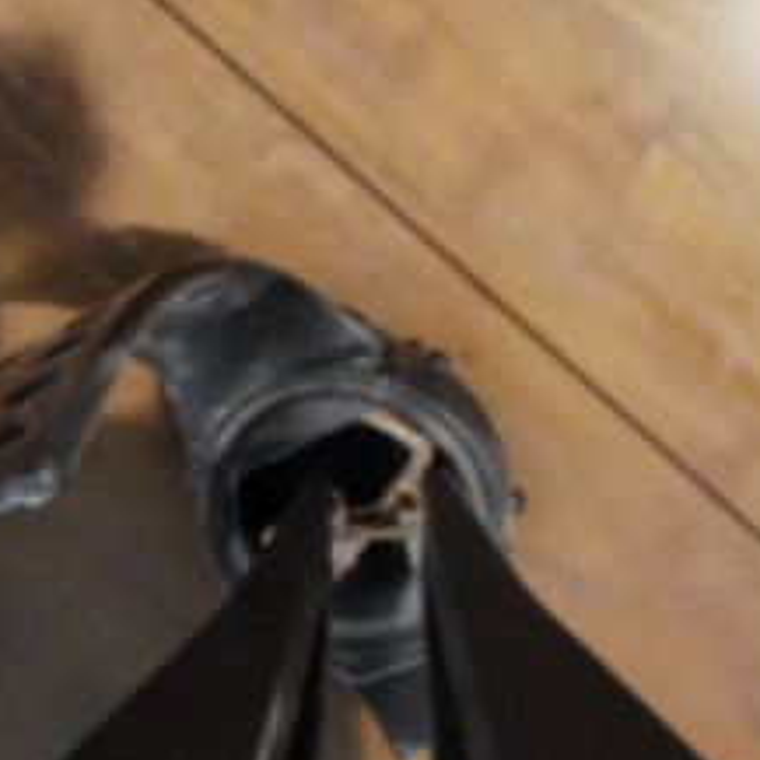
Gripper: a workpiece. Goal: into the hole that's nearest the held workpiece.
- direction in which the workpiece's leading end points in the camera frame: [0.03, -0.53, 0.85]
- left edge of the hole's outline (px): [225, 489]
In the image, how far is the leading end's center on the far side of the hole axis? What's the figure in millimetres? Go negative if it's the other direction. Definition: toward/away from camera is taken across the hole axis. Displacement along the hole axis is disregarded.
-3.6
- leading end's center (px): [376, 517]
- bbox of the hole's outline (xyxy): [225, 402, 470, 629]
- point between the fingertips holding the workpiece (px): [376, 508]
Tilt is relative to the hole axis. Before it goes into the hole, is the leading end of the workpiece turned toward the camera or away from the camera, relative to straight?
toward
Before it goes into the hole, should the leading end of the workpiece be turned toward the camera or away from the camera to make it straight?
away
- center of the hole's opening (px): [345, 519]
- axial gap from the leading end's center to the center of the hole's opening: 3.5 mm
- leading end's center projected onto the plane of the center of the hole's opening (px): [378, 504]
